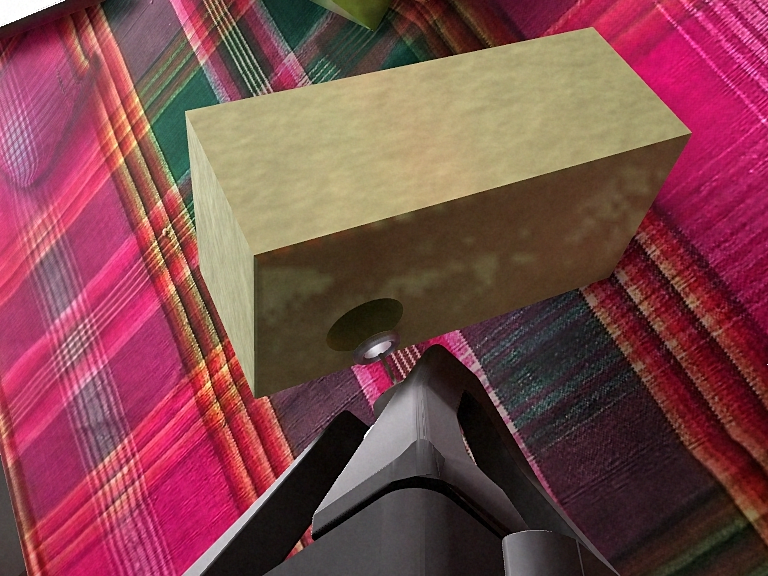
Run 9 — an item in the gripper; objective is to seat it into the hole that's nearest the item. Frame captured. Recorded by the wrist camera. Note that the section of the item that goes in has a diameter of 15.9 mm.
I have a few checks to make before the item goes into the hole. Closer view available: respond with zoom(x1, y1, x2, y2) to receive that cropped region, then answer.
zoom(310, 260, 480, 430)
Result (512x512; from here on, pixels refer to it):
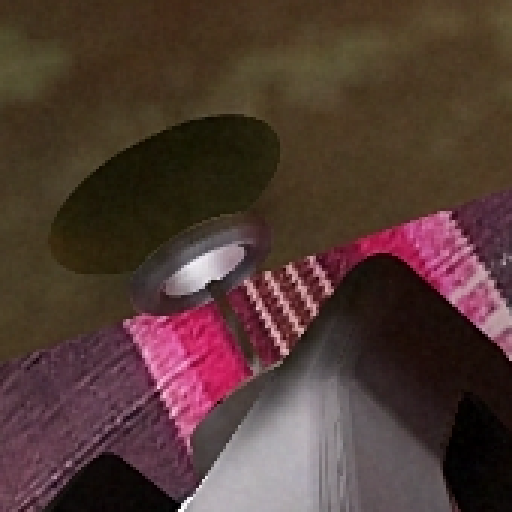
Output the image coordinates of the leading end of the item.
[191, 246]
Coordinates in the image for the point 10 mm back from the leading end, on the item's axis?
[250, 354]
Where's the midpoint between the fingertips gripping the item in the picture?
[289, 411]
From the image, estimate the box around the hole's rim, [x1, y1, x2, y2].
[49, 115, 280, 275]
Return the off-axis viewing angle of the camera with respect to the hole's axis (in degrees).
62 degrees
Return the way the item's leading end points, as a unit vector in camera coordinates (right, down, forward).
[-0.46, -0.80, 0.39]
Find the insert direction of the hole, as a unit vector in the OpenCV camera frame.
[-0.43, -0.76, 0.49]
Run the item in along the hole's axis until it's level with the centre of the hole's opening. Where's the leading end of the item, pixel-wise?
[187, 240]
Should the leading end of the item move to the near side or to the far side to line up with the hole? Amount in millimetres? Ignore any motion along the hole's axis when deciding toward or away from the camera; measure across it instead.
Near side, 8.1 mm
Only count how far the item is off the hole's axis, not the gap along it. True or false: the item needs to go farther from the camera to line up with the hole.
False
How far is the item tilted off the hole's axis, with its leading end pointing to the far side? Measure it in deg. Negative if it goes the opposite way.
-7
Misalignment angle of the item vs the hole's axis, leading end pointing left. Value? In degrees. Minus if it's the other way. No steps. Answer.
1
